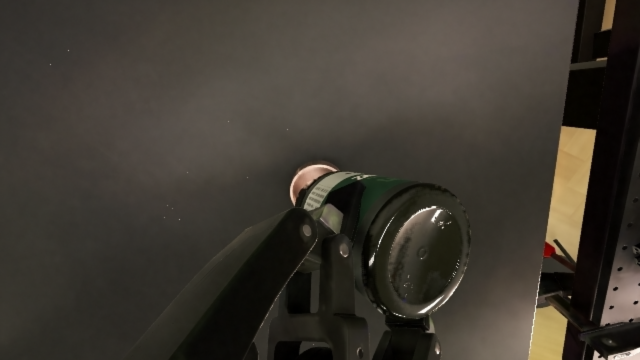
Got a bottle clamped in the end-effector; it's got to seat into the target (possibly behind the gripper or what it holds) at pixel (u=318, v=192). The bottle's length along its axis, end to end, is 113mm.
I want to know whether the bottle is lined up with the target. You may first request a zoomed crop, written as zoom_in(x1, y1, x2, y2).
zoom_in(250, 80, 530, 360)
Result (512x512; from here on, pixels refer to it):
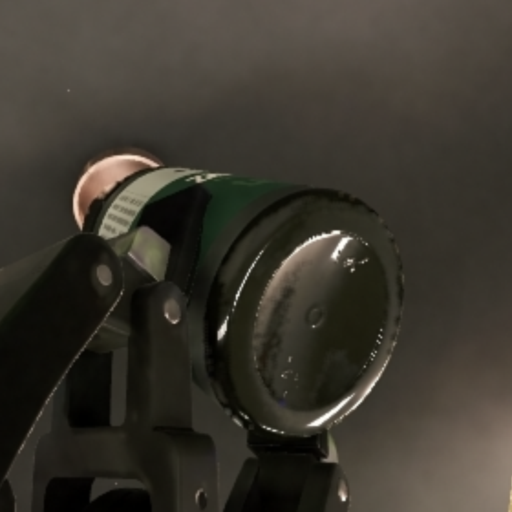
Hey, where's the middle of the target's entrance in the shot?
(125, 205)
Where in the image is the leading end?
(130, 229)
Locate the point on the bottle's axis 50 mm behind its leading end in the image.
(187, 255)
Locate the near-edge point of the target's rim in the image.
(121, 158)
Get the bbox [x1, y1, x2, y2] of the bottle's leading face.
[81, 178, 174, 278]
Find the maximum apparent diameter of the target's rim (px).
97 px
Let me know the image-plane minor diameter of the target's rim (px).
88 px
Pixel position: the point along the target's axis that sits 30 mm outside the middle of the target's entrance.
(128, 230)
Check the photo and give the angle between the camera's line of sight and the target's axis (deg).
21°
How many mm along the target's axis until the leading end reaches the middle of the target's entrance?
Hard to tell from this far: about 4 to 27 mm. A closer look would settle it.
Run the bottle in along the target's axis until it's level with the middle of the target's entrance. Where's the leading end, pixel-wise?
(128, 214)
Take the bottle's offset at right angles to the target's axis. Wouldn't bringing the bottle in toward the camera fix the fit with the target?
Yes
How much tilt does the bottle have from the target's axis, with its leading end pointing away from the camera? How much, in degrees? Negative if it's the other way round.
10
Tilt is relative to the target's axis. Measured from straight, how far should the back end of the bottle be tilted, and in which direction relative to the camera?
10°, away from the camera
